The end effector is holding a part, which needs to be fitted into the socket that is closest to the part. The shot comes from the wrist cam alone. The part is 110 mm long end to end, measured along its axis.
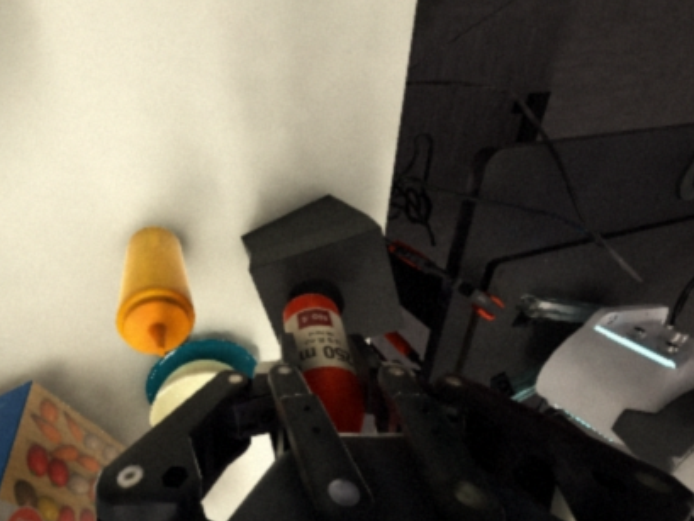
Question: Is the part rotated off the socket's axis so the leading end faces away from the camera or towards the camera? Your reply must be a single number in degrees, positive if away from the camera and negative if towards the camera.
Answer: -12

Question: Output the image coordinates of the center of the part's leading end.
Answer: (309, 312)

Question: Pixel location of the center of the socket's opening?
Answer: (314, 305)

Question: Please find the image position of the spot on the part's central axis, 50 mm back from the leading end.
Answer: (323, 383)

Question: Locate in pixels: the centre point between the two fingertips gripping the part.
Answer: (318, 350)

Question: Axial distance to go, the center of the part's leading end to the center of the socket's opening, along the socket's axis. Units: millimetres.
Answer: 8.4 mm

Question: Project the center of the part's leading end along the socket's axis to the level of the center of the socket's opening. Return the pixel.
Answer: (308, 305)

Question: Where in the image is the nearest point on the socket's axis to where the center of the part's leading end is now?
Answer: (316, 312)
